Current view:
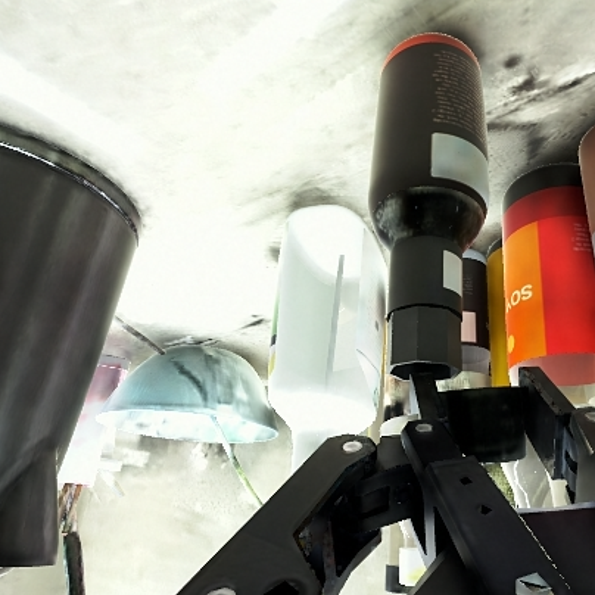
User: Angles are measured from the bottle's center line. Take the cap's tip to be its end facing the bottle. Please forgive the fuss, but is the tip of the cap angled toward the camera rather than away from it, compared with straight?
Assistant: Yes

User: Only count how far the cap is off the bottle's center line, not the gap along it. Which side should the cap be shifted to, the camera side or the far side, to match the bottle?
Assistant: The far side, 3 mm.

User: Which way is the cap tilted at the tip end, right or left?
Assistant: Left

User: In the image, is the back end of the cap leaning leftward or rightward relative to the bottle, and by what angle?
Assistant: Rightward, 5°

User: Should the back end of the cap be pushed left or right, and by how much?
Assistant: Left, 5°

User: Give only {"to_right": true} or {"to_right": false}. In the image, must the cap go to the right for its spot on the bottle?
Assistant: {"to_right": false}

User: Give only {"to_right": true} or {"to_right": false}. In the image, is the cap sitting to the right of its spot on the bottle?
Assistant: {"to_right": true}
